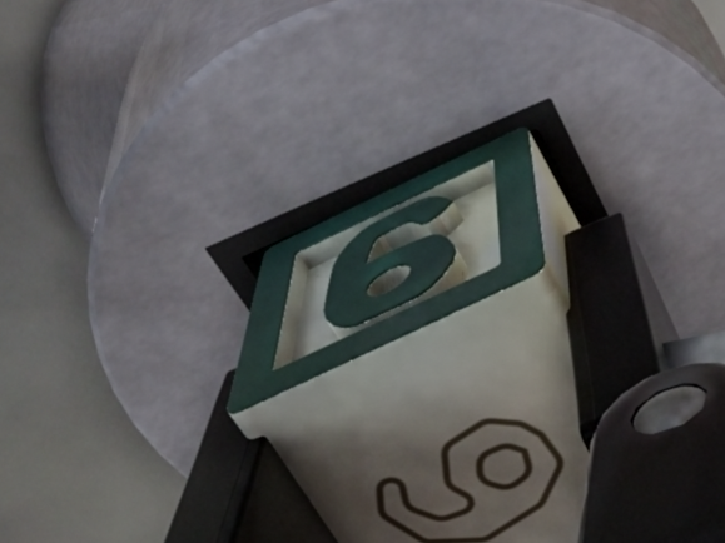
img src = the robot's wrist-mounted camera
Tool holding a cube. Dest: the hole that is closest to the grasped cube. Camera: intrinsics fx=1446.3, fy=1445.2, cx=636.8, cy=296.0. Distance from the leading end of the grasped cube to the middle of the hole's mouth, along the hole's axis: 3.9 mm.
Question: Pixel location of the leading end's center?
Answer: (463, 303)
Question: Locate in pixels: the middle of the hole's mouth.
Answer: (457, 311)
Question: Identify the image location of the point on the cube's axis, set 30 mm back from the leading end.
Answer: (470, 473)
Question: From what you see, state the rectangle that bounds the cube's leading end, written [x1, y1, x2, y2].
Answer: [262, 123, 650, 462]
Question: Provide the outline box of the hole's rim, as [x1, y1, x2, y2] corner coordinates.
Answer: [239, 128, 652, 469]
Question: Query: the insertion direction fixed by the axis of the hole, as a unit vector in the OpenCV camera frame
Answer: [-0.18, -0.58, 0.79]
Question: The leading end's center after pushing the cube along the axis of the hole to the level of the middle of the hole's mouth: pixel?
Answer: (460, 281)
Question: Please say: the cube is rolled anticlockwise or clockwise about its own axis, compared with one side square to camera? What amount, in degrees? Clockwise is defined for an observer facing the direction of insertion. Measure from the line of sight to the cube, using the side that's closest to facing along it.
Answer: anticlockwise, 26°
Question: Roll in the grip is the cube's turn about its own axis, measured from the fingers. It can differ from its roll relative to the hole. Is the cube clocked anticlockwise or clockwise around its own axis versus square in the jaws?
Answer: anticlockwise
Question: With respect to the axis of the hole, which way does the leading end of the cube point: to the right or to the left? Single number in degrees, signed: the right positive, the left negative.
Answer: 3
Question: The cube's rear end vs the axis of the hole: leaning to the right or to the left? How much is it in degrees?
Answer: left, 3°
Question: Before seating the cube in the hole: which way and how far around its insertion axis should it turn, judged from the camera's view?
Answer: clockwise 2°
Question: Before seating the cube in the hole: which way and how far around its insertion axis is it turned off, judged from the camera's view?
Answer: counterclockwise 2°
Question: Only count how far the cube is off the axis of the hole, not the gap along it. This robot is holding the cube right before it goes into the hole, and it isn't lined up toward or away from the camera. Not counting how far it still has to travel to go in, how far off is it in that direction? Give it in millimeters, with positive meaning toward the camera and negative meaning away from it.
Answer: +3.9 mm
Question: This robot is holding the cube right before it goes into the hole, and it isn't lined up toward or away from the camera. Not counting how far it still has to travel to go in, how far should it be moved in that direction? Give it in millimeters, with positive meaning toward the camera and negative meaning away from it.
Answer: -3.9 mm
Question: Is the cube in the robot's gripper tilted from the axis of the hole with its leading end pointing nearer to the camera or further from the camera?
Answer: further
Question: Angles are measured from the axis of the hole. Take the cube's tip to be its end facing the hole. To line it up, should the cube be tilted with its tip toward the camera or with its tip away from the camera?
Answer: Tilt it 7° with its tip toward the camera.
